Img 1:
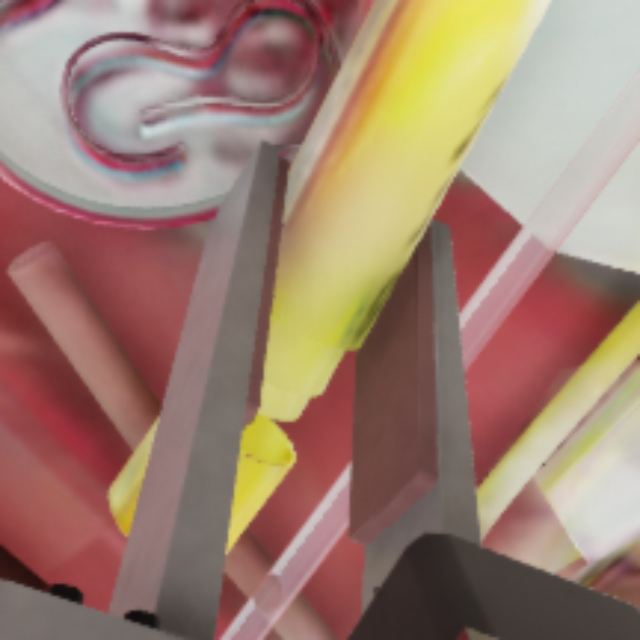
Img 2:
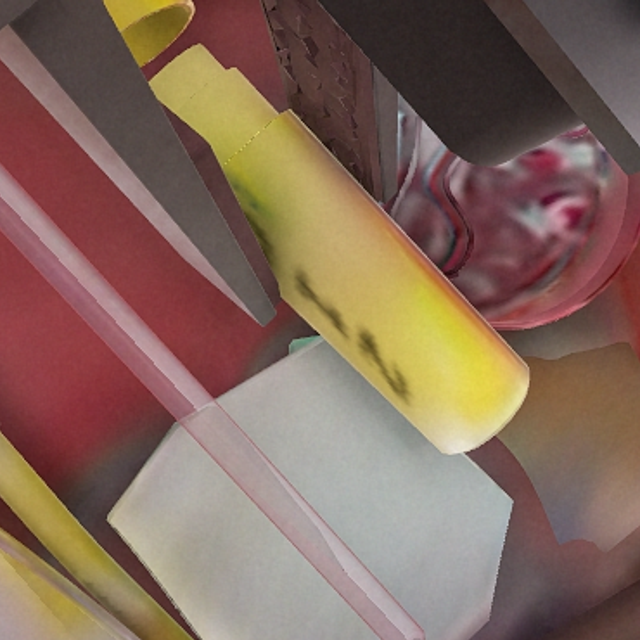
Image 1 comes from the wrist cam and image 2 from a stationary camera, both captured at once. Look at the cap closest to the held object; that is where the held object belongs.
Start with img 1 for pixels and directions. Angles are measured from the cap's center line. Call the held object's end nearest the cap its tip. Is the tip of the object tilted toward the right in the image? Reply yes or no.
yes
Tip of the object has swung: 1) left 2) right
2
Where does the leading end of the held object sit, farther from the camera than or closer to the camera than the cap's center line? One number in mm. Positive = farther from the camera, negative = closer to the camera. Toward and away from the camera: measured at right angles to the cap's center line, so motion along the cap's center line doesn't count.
-0.4
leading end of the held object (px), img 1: (255, 393)
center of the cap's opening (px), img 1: (238, 422)
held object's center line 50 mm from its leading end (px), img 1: (391, 133)
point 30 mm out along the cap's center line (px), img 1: (335, 287)
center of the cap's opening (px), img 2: (133, 48)
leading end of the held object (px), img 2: (163, 80)
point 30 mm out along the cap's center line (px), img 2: (254, 200)
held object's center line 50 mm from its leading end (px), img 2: (374, 295)
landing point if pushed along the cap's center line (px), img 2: (136, 46)
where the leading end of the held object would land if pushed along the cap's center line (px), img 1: (235, 421)
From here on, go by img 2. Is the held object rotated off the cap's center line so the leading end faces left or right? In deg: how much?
left, 6°
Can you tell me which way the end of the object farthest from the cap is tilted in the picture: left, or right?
Right
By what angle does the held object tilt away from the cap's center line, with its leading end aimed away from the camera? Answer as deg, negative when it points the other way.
-4
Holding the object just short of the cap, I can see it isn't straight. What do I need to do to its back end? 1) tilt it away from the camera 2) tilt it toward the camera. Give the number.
2
